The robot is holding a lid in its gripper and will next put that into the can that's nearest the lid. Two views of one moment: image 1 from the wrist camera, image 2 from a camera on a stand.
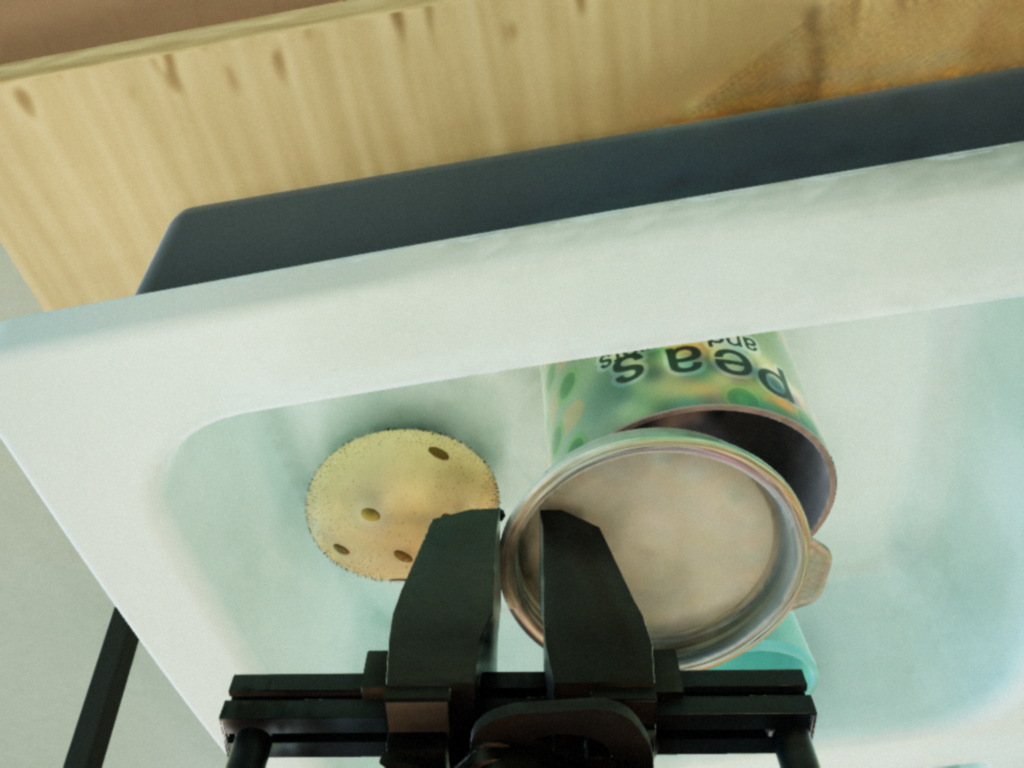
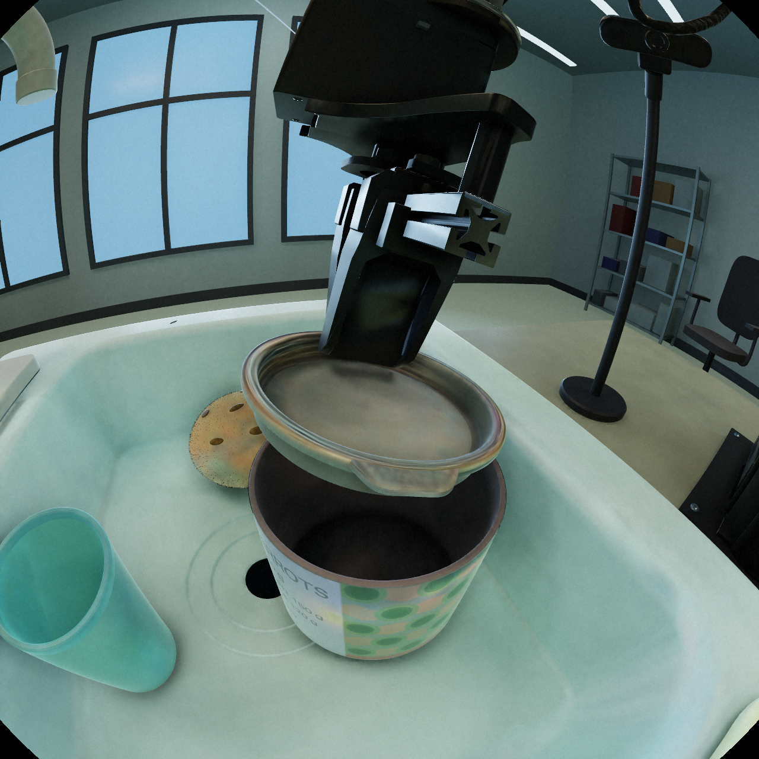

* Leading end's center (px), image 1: (648, 540)
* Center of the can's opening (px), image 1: (694, 508)
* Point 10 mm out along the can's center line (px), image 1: (702, 543)
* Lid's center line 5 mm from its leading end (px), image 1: (651, 555)
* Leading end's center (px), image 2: (370, 413)
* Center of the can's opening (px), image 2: (378, 469)
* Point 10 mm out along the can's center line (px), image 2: (381, 438)
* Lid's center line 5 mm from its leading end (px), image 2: (375, 396)
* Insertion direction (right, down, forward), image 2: [-0.06, 0.87, 0.50]
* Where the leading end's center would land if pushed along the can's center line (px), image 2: (369, 439)
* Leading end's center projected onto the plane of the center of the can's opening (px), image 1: (643, 509)
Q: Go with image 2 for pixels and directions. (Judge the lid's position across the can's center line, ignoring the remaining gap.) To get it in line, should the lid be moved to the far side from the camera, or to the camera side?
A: To the camera side, 11 mm.
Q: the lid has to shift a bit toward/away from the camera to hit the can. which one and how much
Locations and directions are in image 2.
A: toward, 11 mm
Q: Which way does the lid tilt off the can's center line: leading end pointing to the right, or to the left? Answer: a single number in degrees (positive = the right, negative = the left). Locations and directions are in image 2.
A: -11.1
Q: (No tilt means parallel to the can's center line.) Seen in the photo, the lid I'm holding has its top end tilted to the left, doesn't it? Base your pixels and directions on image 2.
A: No
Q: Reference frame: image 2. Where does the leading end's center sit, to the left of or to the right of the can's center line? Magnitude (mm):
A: 3 mm left
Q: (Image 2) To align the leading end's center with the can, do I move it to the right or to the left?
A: Right
